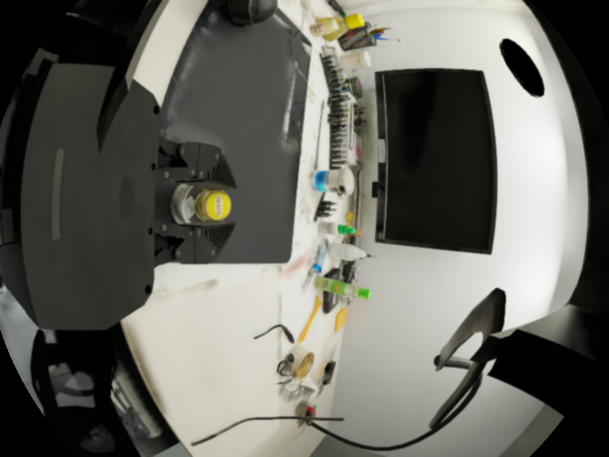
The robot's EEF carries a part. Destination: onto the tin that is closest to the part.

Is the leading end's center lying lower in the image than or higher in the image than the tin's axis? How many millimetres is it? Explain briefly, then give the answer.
Leading end at (215, 205), tin at (211, 206)
Gap along the axis ≈ 5.7 mm
Pushed straight on, it lands at (212, 205)
Its miss has a component of 0.6 px toward the top of the picture
Scale that way ≈ 1.0 px/mm
Offset = 0.6 / 1.0 = 0.6 mm
Final answer: higher, 0.6 mm
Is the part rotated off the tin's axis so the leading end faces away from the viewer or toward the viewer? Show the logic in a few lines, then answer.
If it were straight, the part would be seen about 34° from end-on
It's seen about 24° from end-on
Its rear end leans 34 - 24 = 10° toward the viewer, so its leading end points away from the viewer
Final answer: away
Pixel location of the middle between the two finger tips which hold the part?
(223, 205)
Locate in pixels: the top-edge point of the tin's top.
(212, 192)
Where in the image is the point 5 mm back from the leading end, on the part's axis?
(217, 205)
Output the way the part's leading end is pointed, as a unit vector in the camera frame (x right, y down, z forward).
[-0.73, -0.09, 0.68]
